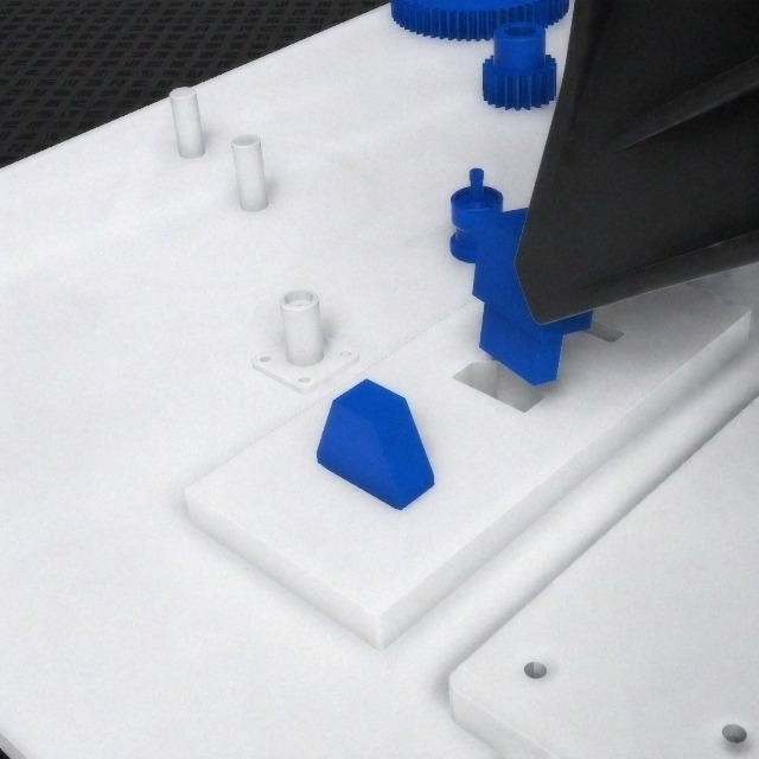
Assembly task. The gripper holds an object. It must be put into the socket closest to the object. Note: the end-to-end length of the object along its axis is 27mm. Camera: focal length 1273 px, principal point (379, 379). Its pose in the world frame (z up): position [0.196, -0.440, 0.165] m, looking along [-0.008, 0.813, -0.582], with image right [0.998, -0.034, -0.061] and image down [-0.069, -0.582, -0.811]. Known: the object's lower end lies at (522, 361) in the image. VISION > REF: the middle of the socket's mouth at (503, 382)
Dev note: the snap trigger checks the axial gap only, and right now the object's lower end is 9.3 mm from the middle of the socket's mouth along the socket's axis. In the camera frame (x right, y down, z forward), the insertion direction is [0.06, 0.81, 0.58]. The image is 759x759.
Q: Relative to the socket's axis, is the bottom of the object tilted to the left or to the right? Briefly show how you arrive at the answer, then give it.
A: Bottom at (522, 361)
10 mm back along its center line: (529, 314)
If it were straight, that would be at (523, 317)
The difference has a component of 6.4 px to the right
At about 5.4 px/mm, that's 6.4 / 5.4 = 1.2 mm
Its top leans asin(1.2 / 10) = 7° that way, so its bottom points to the left
So: left
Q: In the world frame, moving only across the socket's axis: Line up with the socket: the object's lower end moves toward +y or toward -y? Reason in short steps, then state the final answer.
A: Move to the right ≈ -3.8 mm, along [0.99, -0.12, 0.00]
Move away from the viewer ≈ 6.0 mm, along [0.12, 0.99, 0.00]
y: -3.8 × -0.12 + 6.0 × 0.99 = 6.4 mm
So: +y
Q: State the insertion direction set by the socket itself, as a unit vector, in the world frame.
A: [0.00, 0.00, -1.00]
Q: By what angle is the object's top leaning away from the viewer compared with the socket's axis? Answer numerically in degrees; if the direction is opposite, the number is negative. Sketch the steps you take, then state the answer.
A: Bottom at (522, 361)
10 mm back along its center line: (529, 314)
If it were straight, that would be at (523, 317)
The difference has a component of 3.8 px away from the viewer
At about 2.93 px/mm, that's 3.8 / 2.93 = 1.3 mm
Its top leans asin(1.3 / 10) = 7° that way, so its bottom points toward the viewer
So: +7
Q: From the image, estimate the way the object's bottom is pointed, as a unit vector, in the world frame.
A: [-0.13, -0.11, -0.98]
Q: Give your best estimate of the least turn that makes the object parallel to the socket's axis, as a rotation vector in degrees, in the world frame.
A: [7, -8, 0]
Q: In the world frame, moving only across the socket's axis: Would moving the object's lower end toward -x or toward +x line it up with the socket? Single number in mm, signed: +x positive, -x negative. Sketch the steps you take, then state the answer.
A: Move to the right ≈ -3.8 mm, along [0.99, -0.12, 0.00]
Move away from the viewer ≈ 6.0 mm, along [0.12, 0.99, 0.00]
x: -3.8 × 0.99 + 6.0 × 0.12 = -3.0 mm
So: -3.0
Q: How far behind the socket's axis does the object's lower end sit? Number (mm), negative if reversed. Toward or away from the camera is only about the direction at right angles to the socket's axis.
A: -6.0
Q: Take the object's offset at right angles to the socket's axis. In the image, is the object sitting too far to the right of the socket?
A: Yes
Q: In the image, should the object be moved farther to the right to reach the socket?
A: No
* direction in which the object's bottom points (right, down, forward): [-0.07, 0.87, 0.48]
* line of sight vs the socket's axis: 54°
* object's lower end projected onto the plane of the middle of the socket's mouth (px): (522, 400)
